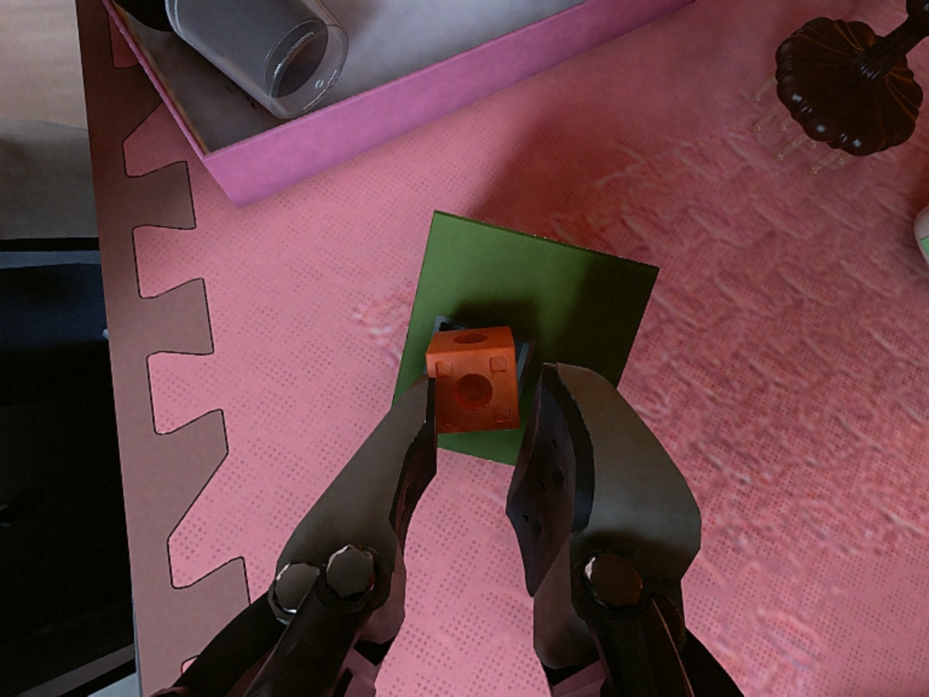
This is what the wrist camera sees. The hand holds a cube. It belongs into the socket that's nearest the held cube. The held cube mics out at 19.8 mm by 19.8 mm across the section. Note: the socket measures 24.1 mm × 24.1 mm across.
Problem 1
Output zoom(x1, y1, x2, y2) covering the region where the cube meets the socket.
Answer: zoom(350, 230, 590, 470)
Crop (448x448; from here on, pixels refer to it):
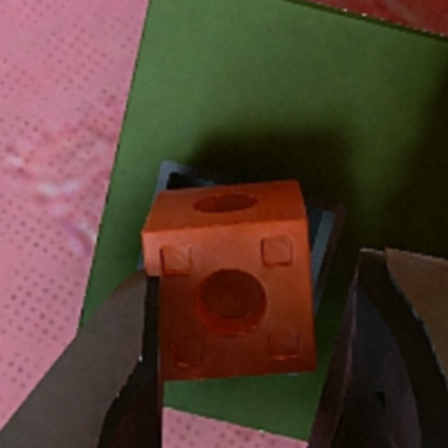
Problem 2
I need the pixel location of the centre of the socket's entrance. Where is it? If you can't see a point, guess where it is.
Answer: (232, 271)
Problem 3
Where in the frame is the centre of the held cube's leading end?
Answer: (233, 252)
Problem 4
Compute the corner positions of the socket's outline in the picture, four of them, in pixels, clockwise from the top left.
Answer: (169, 171), (336, 212), (291, 366), (132, 327)
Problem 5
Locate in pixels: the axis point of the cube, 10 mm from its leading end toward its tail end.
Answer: (232, 275)
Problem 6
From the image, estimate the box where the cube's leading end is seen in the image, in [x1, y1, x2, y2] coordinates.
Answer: [157, 178, 307, 322]
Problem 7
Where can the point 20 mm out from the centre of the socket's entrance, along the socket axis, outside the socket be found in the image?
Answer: (229, 324)
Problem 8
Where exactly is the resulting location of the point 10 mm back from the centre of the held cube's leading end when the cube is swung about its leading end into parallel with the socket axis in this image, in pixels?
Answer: (232, 275)
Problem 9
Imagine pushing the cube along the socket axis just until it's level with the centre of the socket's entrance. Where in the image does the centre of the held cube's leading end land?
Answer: (233, 250)
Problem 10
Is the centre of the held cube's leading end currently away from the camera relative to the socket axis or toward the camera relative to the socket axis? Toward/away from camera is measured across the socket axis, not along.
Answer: Toward
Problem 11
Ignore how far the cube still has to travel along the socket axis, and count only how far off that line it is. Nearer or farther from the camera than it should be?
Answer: nearer
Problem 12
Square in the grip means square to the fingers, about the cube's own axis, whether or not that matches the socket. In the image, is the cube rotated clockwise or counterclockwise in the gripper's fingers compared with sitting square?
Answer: counterclockwise
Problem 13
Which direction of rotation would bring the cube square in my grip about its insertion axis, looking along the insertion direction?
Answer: Clockwise
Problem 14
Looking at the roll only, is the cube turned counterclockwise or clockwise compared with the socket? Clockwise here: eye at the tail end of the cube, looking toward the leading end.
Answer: Counterclockwise
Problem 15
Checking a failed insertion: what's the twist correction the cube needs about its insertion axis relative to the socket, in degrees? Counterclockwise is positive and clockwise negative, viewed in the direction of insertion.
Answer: -19°
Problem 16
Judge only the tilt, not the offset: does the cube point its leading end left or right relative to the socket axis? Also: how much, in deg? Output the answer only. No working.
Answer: 0°
